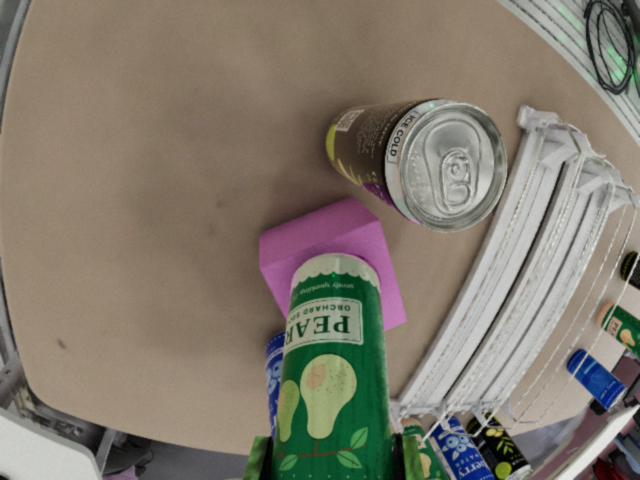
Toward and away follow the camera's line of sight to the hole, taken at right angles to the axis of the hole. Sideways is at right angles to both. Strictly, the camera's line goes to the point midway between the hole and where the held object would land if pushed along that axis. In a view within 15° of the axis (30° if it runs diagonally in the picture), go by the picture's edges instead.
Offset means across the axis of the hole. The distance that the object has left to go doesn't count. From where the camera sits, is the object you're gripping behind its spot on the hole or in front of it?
In front
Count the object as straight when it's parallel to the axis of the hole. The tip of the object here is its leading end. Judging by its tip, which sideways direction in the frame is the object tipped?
Right
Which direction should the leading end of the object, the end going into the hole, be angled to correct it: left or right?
left
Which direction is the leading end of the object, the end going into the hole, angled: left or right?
right
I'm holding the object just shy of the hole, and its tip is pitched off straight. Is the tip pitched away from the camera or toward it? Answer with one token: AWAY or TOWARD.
TOWARD
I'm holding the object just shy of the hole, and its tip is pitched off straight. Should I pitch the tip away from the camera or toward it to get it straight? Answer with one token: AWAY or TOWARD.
AWAY
